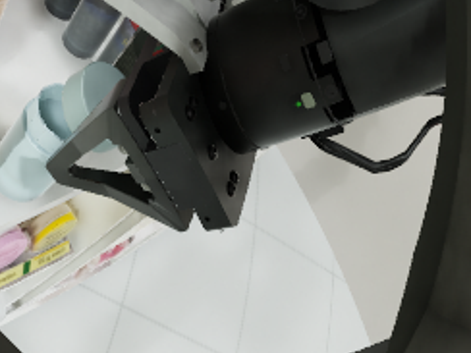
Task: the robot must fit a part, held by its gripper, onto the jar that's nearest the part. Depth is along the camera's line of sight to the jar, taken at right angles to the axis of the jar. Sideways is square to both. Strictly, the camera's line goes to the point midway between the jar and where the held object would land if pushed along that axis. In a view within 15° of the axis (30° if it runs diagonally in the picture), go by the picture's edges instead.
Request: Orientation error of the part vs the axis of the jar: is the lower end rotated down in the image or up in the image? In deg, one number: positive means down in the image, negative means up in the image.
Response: -18

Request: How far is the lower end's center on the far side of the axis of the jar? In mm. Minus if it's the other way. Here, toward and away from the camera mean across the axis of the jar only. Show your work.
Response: Lower end at (90, 112), jar at (66, 112)
Gap along the axis ≈ 9.7 mm
Pushed straight on, it lands at (82, 122)
Its miss has a component of 2.7 px away from the camera
Scale that way ≈ 1.44 px/mm
Offset = 2.7 / 1.44 = 1.9 mm
Answer: 1.9

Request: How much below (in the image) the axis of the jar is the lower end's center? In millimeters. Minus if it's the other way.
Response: 9.7

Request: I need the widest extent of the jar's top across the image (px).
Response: 68 px

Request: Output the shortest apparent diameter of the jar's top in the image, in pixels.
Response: 51 px
